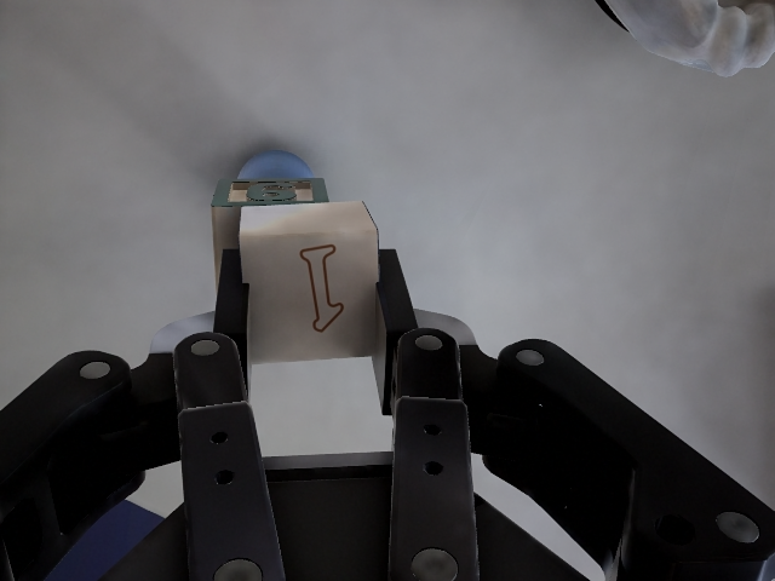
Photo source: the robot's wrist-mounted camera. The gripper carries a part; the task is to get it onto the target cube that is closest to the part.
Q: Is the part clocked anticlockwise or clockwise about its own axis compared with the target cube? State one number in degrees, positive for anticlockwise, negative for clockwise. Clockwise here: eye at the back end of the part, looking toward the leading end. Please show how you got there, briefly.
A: Across its leading end, its midline runs from [245, 263] to [364, 257]
Matched to the target cube, that would run from [245, 261] to [364, 259]
So it's rolled about 2° anticlockwise
Final answer: 2

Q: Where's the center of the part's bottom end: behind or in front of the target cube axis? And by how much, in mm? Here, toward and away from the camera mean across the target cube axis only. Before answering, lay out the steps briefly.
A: Leading end at [305, 260], target cube at [272, 262]
Gap along the axis ≈ 2.0 mm
Pushed straight on, it lands at [305, 258]
Its miss has a component of 3.6 px toward the viewer
Scale that way ≈ 3.71 px/mm
Offset = 3.6 / 3.71 = 1.0 mm
Final answer: in front, 1.0 mm

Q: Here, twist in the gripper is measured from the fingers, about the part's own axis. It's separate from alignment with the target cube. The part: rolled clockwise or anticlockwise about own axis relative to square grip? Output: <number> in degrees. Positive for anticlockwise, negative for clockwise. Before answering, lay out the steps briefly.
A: Across its leading end, its midline runs from [245, 263] to [364, 257]
Square in the fingers, that would run from [245, 261] to [364, 259]
So it's rolled about 3° anticlockwise
Final answer: 3

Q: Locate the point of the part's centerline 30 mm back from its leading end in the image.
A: [309, 299]

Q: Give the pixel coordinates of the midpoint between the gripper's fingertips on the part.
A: [310, 283]

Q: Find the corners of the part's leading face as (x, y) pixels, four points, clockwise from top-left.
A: [240, 205], [363, 199], [366, 311], [250, 319]

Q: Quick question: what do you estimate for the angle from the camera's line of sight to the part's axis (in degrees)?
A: 17 degrees

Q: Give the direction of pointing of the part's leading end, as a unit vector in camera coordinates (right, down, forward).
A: [-0.13, -0.32, 0.94]
